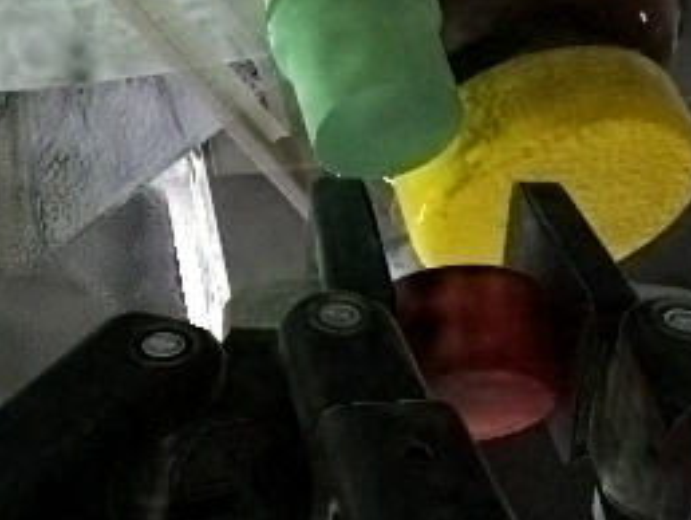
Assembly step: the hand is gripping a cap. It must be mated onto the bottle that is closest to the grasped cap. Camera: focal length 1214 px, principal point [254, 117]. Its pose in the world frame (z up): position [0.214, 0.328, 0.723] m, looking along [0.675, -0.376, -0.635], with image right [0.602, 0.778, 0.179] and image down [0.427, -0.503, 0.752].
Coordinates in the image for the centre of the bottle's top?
[389, 132]
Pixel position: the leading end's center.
[450, 309]
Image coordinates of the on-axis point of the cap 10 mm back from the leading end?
[461, 382]
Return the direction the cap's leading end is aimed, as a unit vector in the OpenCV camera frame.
[-0.03, -0.80, 0.60]
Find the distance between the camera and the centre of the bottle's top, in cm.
16.9 cm
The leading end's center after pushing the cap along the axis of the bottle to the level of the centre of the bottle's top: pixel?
[397, 147]
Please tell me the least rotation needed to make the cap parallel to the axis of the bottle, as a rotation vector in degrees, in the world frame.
[-9, 3, 0]
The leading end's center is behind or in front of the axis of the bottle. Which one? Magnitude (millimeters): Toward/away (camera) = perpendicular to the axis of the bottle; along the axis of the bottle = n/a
Behind, 4.0 mm
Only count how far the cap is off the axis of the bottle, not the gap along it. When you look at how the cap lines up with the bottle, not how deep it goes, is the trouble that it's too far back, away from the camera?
Yes
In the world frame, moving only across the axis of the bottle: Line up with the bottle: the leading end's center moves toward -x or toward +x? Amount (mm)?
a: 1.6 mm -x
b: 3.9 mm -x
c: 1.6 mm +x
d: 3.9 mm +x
b
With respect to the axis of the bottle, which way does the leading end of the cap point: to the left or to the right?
Right
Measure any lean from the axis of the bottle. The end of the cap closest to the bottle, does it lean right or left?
It leans right.
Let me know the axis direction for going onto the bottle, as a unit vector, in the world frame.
[0.00, 0.00, -1.00]
